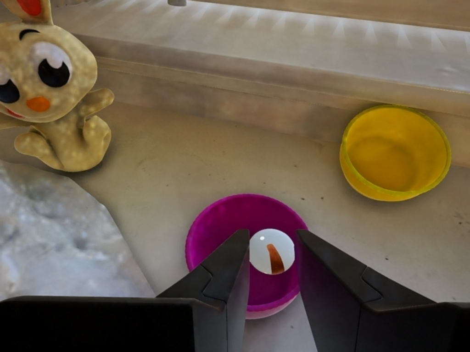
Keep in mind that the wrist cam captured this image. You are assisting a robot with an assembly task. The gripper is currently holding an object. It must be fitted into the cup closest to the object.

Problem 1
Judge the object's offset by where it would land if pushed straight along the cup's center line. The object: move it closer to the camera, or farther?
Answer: Farther

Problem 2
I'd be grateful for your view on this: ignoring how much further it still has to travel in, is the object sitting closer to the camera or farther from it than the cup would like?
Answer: closer

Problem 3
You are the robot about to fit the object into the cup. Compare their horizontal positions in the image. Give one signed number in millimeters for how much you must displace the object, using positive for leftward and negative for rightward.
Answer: +9.3 mm
